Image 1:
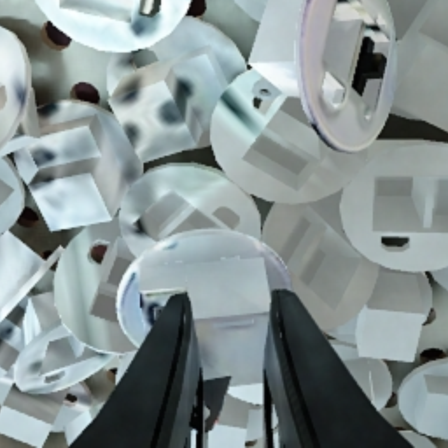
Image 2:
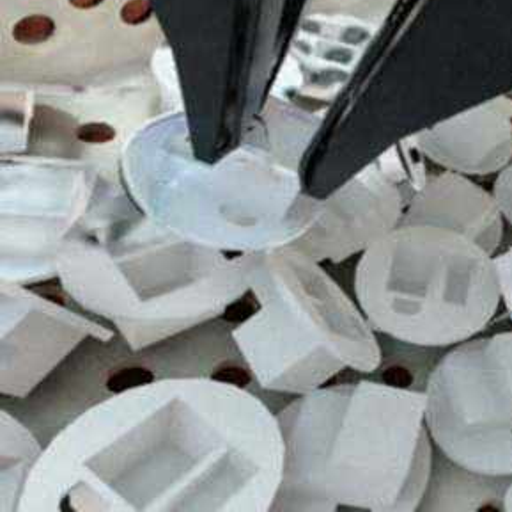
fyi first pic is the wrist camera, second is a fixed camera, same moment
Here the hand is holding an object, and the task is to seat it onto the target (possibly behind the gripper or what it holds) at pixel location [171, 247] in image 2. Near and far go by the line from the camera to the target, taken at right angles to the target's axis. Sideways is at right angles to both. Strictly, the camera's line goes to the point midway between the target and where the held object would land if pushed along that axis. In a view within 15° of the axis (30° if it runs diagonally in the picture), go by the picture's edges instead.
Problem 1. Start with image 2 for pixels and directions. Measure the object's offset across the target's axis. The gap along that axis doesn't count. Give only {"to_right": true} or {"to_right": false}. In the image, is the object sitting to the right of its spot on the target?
{"to_right": true}
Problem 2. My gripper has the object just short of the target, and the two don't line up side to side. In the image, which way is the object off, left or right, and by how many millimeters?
Right, 7.2 mm
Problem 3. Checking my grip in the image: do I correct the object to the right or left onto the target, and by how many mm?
Left, 7.2 mm
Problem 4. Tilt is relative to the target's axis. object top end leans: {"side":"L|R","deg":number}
{"side":"R","deg":12}
